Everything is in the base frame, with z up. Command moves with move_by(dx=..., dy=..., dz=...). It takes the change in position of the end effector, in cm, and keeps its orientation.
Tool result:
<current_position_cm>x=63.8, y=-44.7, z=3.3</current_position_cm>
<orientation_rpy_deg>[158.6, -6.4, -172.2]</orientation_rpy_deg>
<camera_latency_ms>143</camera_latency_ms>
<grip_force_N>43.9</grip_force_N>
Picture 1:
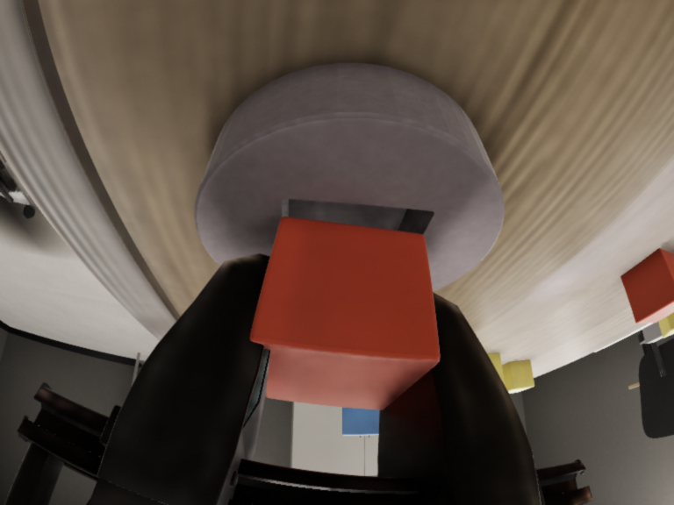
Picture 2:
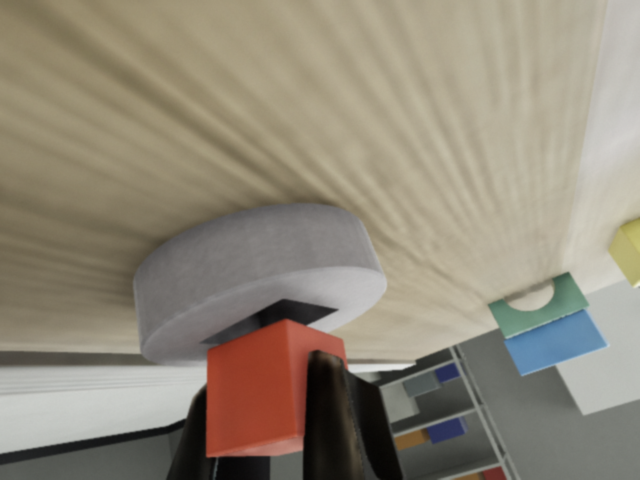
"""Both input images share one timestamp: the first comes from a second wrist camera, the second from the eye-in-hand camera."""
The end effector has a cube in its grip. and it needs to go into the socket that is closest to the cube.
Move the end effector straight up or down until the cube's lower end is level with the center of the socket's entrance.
move_by(dx=0.0, dy=0.0, dz=-0.5)

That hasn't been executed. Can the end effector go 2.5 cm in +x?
move_by(dx=2.5, dy=0.0, dz=0.0)
